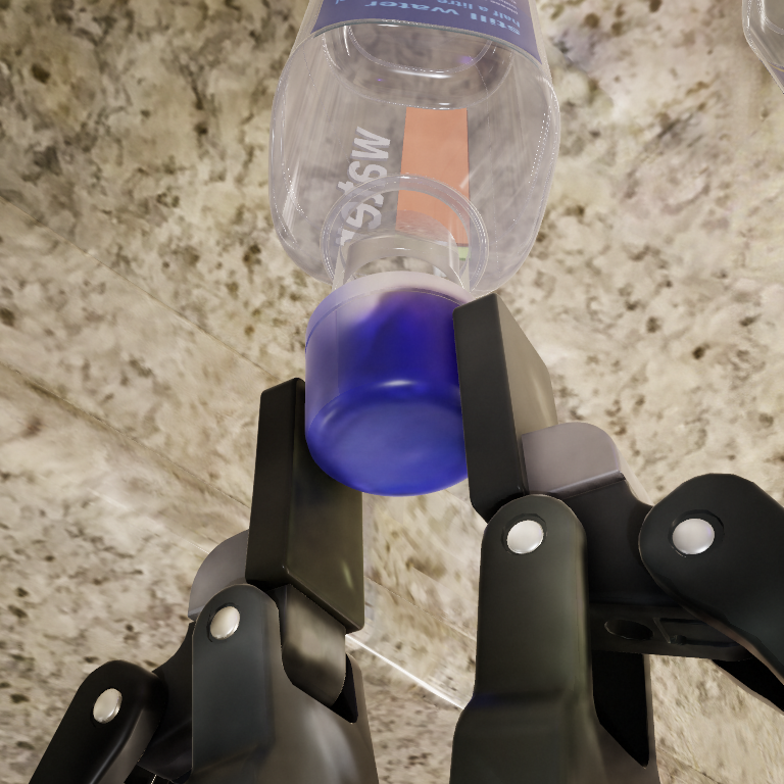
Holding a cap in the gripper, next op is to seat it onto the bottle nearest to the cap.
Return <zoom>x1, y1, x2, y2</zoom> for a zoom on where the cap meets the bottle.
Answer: <zoom>200, 190, 600, 590</zoom>
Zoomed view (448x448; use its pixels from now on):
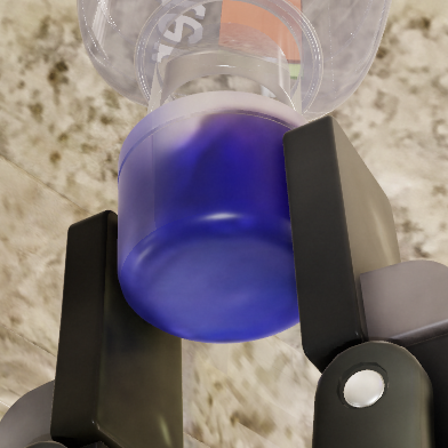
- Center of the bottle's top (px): (223, 131)
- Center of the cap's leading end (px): (221, 166)
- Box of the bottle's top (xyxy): [146, 64, 300, 192]
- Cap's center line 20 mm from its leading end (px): (227, 271)
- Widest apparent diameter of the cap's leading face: 206 px
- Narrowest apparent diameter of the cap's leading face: 142 px
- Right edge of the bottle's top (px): (302, 137)
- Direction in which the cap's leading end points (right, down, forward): [-0.04, -0.76, 0.65]
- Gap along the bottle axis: 13.0 mm
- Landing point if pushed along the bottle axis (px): (225, 116)
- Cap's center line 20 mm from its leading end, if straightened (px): (214, 256)
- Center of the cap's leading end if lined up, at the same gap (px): (219, 181)

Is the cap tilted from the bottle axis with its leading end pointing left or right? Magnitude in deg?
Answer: Left, 6°

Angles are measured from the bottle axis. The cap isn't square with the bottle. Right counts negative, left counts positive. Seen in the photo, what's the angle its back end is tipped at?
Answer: -6°

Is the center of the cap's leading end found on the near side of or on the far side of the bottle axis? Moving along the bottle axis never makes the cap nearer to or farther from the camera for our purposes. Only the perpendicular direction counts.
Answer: Near side

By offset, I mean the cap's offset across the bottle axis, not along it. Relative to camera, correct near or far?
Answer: Far

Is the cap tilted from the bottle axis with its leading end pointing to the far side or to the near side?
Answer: Near side

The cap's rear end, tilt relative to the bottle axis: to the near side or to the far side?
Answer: Far side
